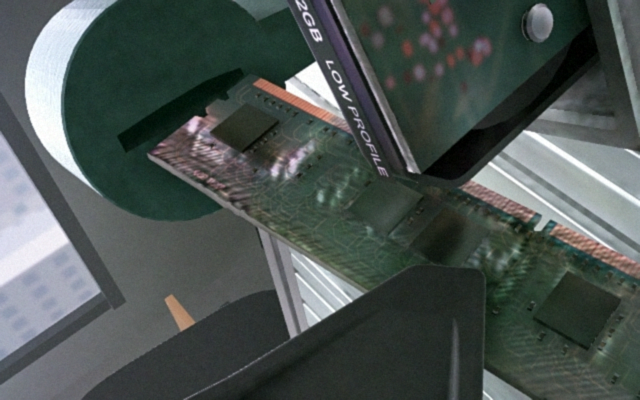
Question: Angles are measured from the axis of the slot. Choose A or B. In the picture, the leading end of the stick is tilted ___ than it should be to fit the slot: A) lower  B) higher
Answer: B
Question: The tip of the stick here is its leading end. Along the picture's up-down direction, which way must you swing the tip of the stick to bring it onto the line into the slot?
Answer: Downward
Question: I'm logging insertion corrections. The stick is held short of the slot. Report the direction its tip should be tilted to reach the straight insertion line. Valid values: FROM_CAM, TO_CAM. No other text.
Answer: FROM_CAM
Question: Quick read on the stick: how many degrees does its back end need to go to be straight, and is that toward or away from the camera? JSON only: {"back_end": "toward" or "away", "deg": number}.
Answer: {"back_end": "toward", "deg": 27}
